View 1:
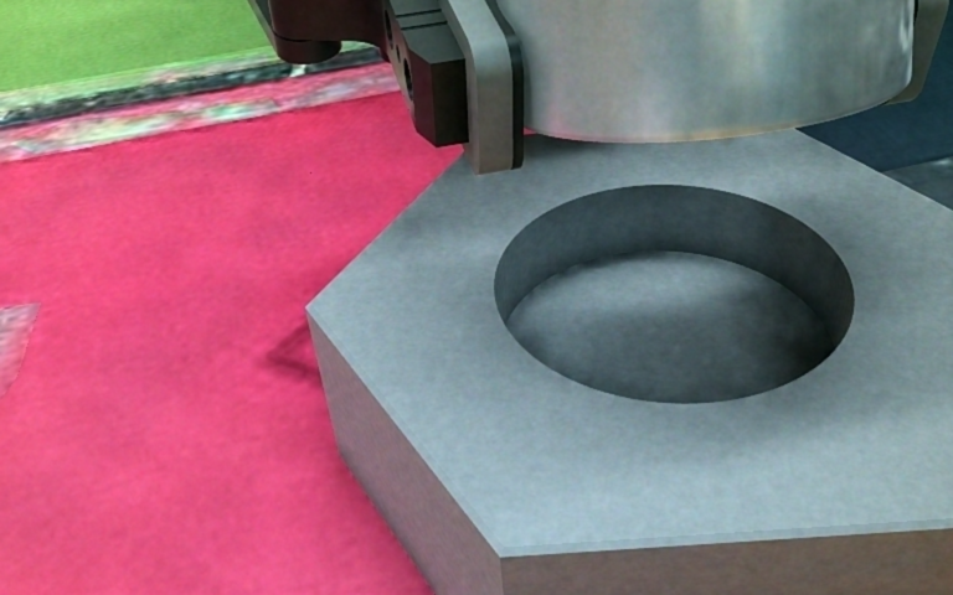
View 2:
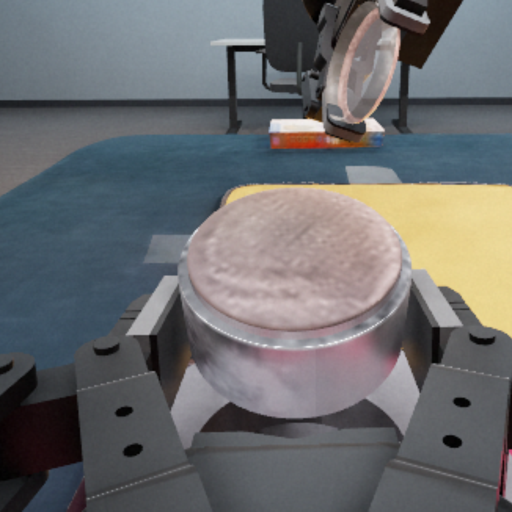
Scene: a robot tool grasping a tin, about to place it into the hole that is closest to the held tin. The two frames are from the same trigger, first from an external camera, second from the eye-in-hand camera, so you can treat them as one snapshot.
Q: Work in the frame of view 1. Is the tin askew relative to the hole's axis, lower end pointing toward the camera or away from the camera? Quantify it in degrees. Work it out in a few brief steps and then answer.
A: If it were straight, the tin would be seen about 63° from end-on
It's seen about 78° from end-on
Its rear end leans 78 - 63 = 15° away from the camera, so its lower end points toward the camera
So: toward, 15°
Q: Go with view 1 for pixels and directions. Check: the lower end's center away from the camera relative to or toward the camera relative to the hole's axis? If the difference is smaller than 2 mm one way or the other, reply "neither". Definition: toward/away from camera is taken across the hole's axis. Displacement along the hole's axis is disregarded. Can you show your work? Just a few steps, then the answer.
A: View 1: lower end at [700, 93], hole at [668, 278]
View 2: lower end at [296, 323], hole at [299, 452]
Let g be the gap along the axis, d the offset away from view 1's camera, and s the offset to the right in view 1
s ≈ 2.9 mm
In view 1 it looks 28.4 mm out along the axis: 0.79 g + 0.61 d - 0.01 s = 28.4
In view 2 it looks 31.8 mm out along the axis: 0.73 g - 0.62 d + 0.29 s = 31.8
Solving: g = 39.0 mm, d = -4.0 mm
So: toward
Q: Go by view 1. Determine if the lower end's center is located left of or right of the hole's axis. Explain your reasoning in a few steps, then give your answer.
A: Lower end at [700, 93], hole at [668, 278]
Gap along the axis ≈ 39.1 mm
Pushed straight in, it lands at [684, 294]
Its miss has a component of 16.3 px right
Scale that way ≈ 5.73 px/mm
Offset = 16.3 / 5.73 = 2.8 mm
So: right
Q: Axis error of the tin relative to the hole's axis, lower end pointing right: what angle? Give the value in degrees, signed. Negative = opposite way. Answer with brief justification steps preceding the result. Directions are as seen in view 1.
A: Lower end at [700, 93]
10 mm back along its center line: [697, 25]
If it were straight, that would be at [705, 30]
The difference has a component of 8.3 px left
At about 7.01 px/mm, that's 8.3 / 7.01 = 1.2 mm
Its rear end leans asin(1.2 / 10) = 7° that way, so its lower end points right
So: 7
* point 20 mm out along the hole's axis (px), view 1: [675, 184]
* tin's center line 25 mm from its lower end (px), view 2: [294, 254]
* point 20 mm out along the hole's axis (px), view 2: [299, 393]
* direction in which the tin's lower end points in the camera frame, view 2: [0.01, 0.84, 0.54]
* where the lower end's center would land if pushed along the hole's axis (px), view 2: [297, 439]
